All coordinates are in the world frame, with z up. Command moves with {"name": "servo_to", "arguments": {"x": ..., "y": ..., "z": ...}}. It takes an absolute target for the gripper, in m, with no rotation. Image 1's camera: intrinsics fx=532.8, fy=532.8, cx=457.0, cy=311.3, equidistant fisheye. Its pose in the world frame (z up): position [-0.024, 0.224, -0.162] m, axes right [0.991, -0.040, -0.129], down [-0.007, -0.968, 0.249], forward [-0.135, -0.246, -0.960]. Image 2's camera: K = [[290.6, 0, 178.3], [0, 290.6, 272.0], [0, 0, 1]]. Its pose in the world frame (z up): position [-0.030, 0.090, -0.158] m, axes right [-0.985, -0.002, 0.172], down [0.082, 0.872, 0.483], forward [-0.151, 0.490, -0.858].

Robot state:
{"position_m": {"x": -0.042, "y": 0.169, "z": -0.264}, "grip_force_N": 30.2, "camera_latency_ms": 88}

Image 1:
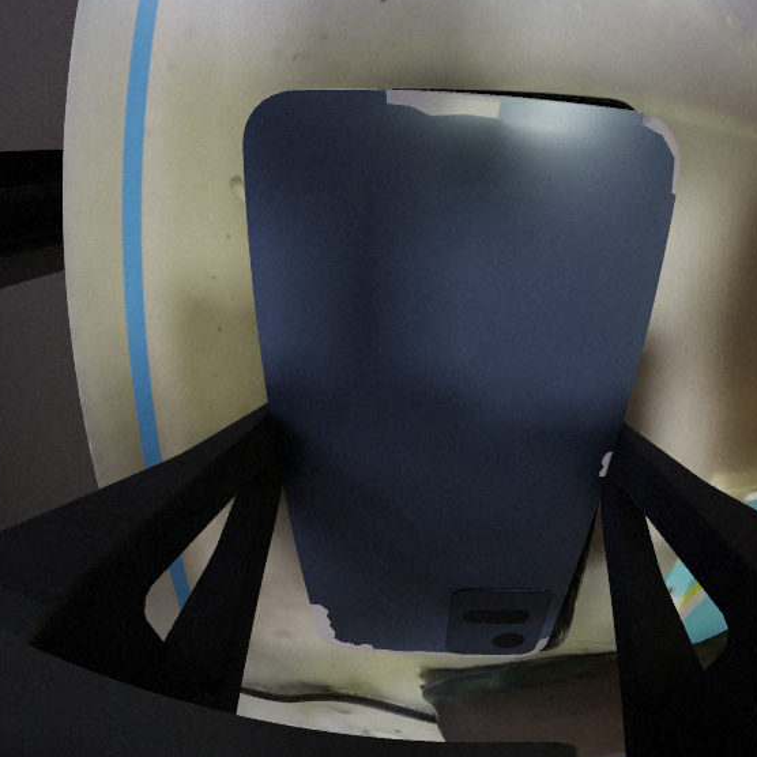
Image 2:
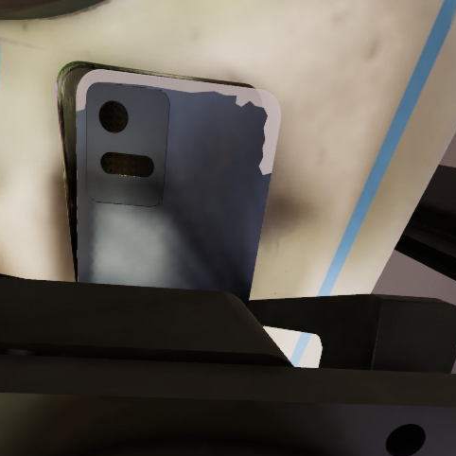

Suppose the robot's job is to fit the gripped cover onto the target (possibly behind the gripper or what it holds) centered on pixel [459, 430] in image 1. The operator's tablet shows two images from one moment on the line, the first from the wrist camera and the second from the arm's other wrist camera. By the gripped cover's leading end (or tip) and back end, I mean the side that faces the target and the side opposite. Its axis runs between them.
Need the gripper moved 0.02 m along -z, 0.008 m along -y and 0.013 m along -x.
{"name": "servo_to", "arguments": {"x": -0.055, "y": 0.161, "z": -0.284}}
